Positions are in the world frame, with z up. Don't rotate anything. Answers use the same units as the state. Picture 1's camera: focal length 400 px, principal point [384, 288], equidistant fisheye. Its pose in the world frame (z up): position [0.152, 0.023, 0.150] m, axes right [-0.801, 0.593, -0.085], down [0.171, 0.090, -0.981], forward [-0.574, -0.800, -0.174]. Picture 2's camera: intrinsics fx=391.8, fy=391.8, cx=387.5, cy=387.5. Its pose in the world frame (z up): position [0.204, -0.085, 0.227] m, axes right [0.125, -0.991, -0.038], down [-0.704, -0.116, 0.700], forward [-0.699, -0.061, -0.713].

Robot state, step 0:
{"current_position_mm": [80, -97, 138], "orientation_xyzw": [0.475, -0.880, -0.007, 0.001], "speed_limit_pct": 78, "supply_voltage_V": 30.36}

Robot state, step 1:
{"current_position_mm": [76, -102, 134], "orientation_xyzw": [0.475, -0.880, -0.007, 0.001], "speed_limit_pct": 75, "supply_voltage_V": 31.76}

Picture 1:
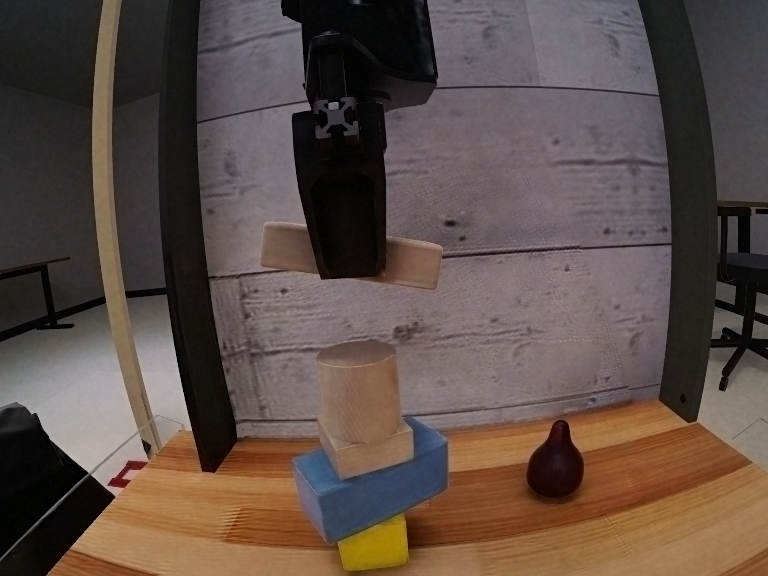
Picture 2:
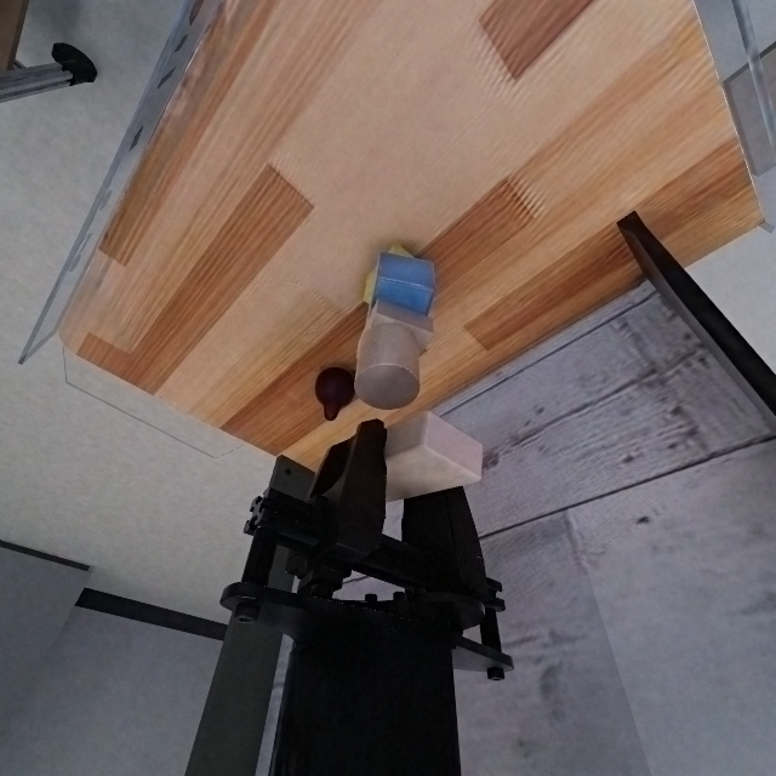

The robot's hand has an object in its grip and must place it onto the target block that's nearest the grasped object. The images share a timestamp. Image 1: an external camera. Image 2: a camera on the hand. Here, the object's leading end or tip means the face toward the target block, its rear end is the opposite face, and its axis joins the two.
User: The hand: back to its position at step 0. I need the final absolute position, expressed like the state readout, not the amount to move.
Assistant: [80, -97, 138]

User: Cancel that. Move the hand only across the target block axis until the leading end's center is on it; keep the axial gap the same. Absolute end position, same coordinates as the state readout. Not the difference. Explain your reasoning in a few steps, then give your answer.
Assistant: Now at [76, -102, 134]
Move by [5, 7, 0]
x: 76 + 5 = 81
y: -102 + 7 = -95
z: 134 + 0 = 134
Answer: [81, -95, 134]
